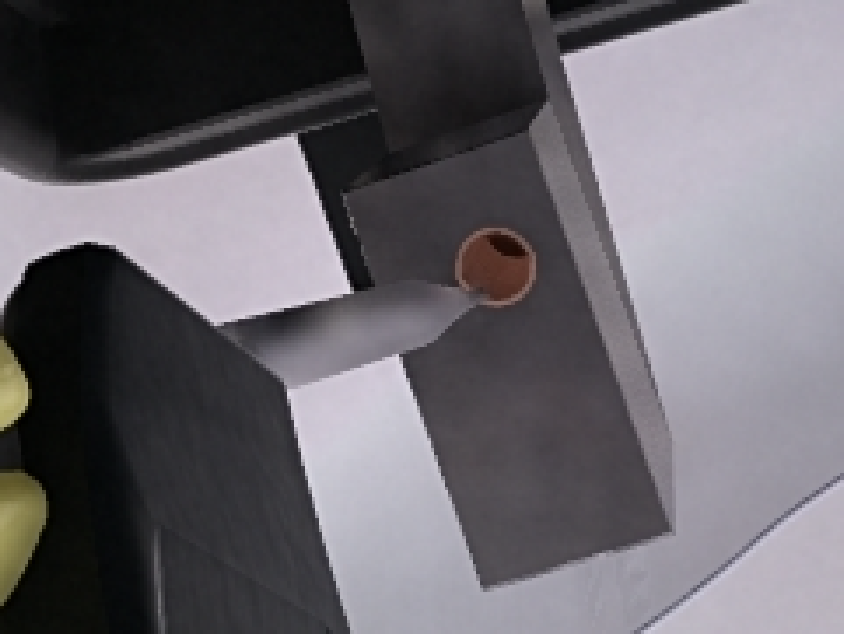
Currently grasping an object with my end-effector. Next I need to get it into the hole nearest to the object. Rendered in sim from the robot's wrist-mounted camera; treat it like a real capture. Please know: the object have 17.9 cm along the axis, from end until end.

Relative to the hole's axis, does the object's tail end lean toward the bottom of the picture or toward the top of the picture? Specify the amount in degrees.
4° up

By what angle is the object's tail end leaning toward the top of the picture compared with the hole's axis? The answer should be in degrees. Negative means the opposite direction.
4

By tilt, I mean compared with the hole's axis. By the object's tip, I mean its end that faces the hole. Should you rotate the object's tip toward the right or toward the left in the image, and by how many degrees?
Toward the left, 11°

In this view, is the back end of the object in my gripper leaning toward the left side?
Yes

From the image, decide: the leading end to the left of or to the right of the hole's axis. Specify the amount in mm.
2.5 mm left

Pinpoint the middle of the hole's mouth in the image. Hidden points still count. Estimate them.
[495, 266]

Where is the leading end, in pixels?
[458, 300]

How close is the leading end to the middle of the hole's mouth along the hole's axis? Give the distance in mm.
Can't tell exactly when looking along the axis: about 0 to 11 mm. A side view would settle it.

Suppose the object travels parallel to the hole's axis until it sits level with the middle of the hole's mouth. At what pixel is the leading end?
[464, 289]

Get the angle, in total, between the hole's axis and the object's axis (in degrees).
11

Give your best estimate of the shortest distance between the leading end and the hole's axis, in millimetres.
3.2
